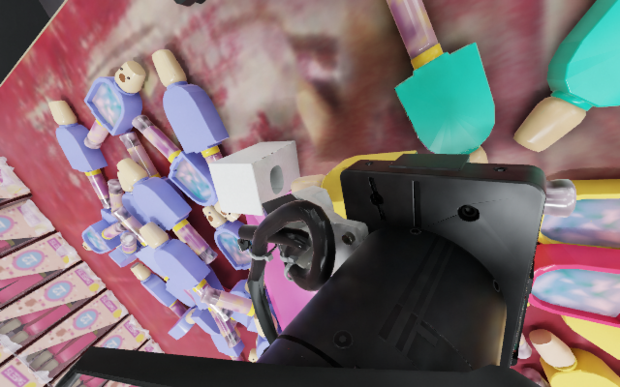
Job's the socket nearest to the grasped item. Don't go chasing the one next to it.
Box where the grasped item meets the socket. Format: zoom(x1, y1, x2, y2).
zoom(260, 130, 370, 240)
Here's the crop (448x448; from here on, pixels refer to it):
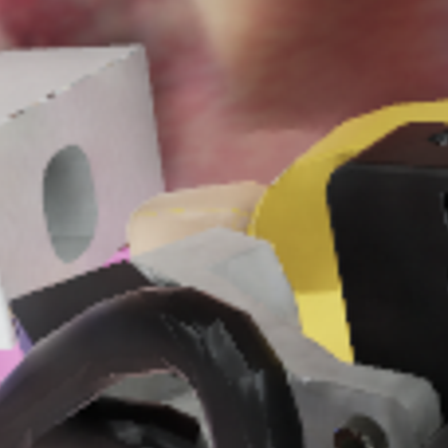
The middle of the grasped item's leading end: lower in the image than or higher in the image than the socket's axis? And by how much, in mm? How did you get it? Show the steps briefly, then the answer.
Leading end at (147, 239), socket at (71, 203)
Gap along the axis ≈ 17.7 mm
Pushed straight in, it lands at (83, 236)
Its miss has a component of 32.6 px toward the bottom of the picture
Scale that way ≈ 4.01 px/mm
Offset = 32.6 / 4.01 = 8.1 mm
So: 8.1 mm lower
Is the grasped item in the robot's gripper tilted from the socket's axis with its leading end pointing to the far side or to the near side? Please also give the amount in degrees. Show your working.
If it were straight, the grasped item would be seen about 65° from end-on
It's seen about 53° from end-on
Its back end leans 65 - 53 = 12° to the near side, so its leading end points to the far side
So: 12° to the far side
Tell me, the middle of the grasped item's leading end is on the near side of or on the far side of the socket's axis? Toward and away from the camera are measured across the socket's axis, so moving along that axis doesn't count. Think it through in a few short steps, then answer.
Leading end at (147, 239), socket at (71, 203)
Gap along the axis ≈ 17.7 mm
Pushed straight in, it lands at (83, 236)
Its miss has a component of 13.8 px to the far side
Scale that way ≈ 1.99 px/mm
Offset = 13.8 / 1.99 = 6.9 mm
So: Far side
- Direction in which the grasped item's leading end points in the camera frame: [-0.83, -0.04, 0.56]
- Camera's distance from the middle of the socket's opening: 24.0 cm
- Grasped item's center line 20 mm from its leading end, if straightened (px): (223, 242)
